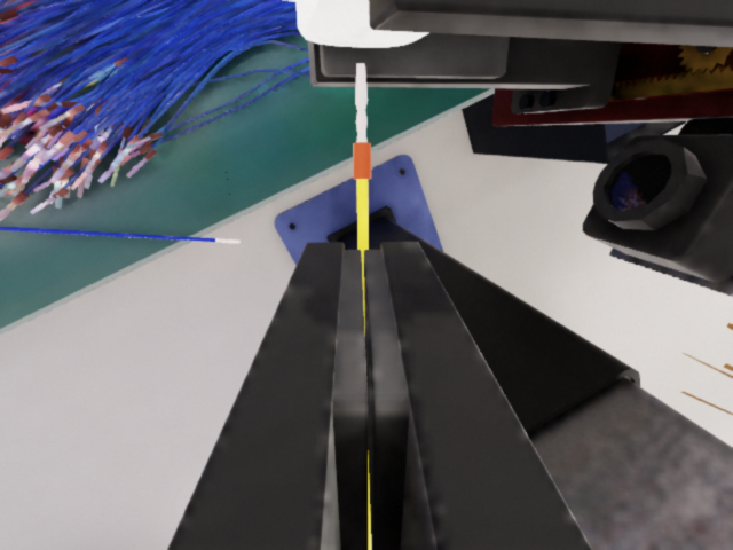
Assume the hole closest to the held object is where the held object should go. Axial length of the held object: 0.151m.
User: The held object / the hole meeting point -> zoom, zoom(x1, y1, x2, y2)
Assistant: zoom(250, 10, 510, 270)
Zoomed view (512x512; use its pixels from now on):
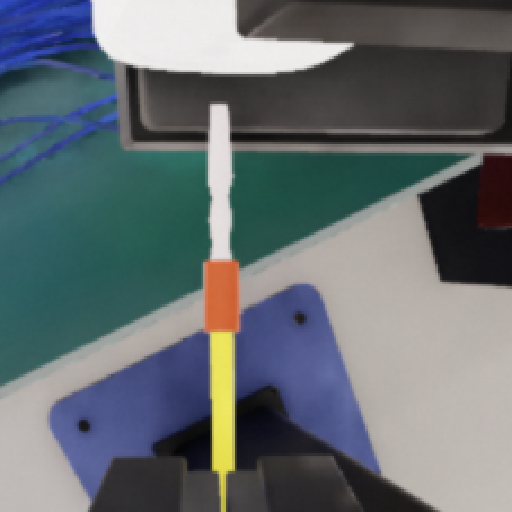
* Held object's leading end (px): (219, 107)
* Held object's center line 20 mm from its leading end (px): (222, 359)
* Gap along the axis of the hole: 3.5 mm
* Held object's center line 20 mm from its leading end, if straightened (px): (222, 356)
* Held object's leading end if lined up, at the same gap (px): (219, 105)
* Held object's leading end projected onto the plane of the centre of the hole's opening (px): (218, 57)
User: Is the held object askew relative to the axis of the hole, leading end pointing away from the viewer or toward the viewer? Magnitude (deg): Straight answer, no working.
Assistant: 9 degrees away
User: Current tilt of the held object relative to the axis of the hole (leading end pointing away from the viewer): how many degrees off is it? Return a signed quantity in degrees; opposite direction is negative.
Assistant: 9
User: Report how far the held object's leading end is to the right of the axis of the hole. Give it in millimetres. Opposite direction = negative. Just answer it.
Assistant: -0.1
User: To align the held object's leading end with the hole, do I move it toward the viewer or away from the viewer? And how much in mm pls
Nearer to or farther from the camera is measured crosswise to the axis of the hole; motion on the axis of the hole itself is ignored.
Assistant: 0.6 mm toward
